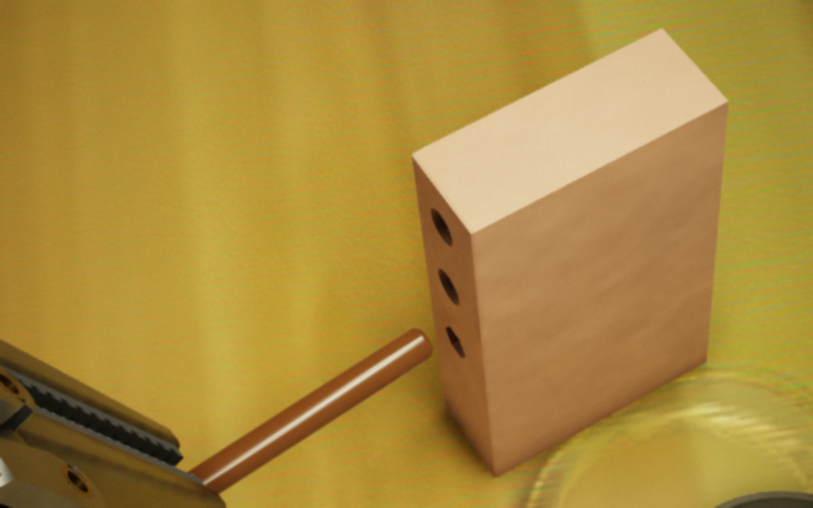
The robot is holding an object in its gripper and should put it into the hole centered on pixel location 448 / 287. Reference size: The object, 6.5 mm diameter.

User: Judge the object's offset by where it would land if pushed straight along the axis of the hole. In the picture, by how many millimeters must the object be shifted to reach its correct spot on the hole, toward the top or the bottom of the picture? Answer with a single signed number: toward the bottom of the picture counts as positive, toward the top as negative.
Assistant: -7 mm

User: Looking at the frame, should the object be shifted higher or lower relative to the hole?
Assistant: Higher

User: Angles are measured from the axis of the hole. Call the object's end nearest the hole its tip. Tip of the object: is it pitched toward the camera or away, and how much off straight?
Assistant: Away, 4°

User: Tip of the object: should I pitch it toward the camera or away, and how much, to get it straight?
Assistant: Toward, 4°

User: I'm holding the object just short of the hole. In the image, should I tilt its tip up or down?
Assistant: Down

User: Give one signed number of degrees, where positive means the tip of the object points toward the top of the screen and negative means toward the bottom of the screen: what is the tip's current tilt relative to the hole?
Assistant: 5
